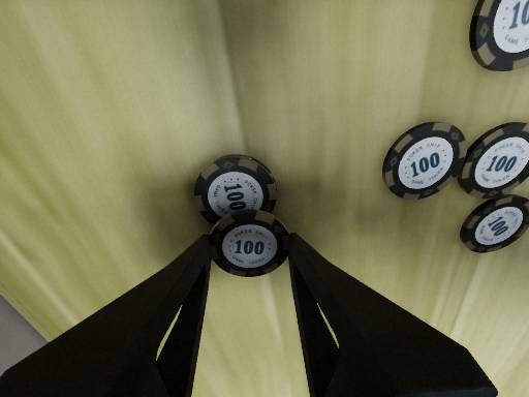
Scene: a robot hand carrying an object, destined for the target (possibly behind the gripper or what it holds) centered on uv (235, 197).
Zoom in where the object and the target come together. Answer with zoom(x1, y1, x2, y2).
zoom(170, 100, 380, 310)
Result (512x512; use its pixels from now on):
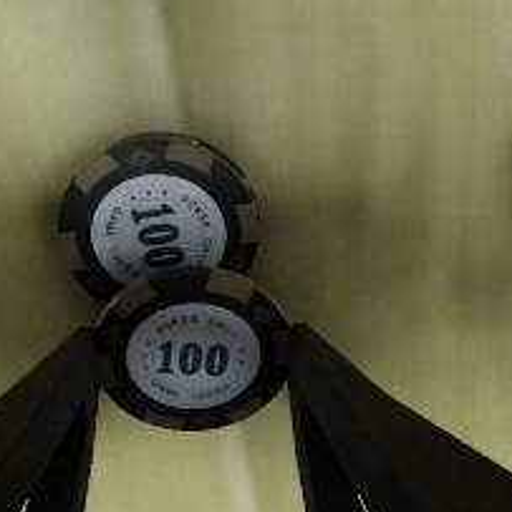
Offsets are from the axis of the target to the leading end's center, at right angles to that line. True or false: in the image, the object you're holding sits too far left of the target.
False
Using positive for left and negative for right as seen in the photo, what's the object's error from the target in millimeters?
-7.9 mm
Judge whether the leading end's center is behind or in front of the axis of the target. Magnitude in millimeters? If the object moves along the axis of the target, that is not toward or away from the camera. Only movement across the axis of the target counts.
Behind, 21.1 mm
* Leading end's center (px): [194, 348]
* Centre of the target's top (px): [159, 237]
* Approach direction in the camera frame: [-0.06, -0.46, 0.89]
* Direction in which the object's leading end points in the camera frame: [-0.06, -0.47, 0.88]
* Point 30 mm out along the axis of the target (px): [149, 327]
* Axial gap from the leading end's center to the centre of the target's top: 8.3 mm
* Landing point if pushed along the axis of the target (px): [193, 324]
